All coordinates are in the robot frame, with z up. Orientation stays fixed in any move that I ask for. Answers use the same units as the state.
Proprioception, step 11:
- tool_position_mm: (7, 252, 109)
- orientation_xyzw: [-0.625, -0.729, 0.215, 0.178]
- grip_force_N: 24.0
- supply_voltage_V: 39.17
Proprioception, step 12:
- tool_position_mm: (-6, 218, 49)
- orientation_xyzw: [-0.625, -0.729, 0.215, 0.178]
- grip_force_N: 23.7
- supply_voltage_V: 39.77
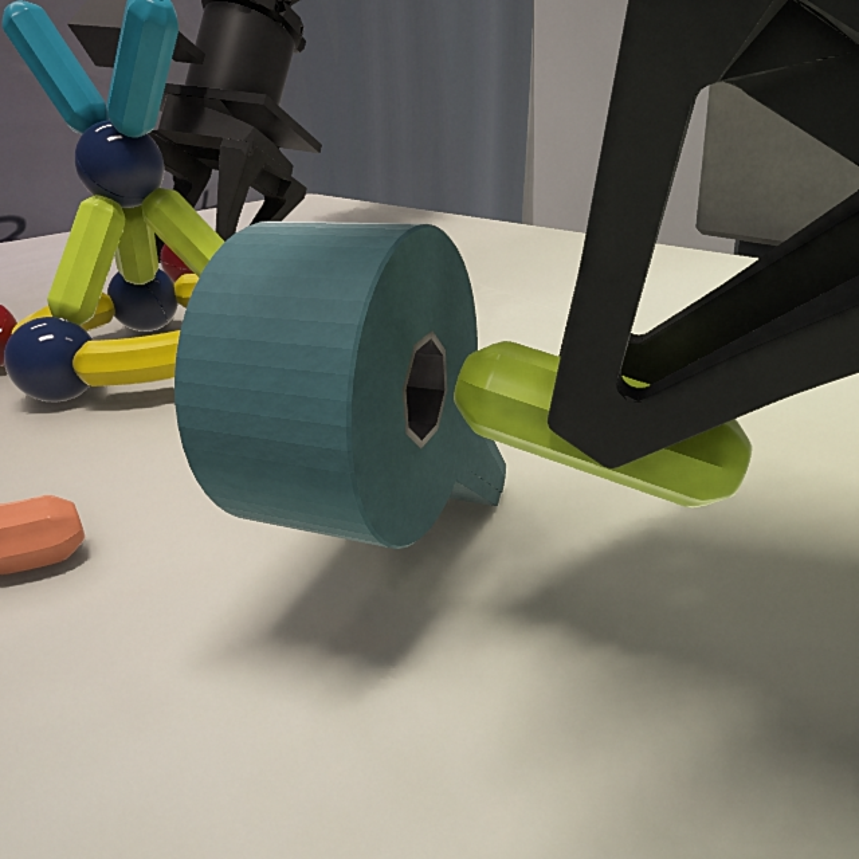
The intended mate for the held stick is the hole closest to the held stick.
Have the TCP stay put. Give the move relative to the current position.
(0, 0, 0)

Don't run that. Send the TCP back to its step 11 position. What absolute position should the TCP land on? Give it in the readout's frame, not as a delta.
(7, 252, 109)
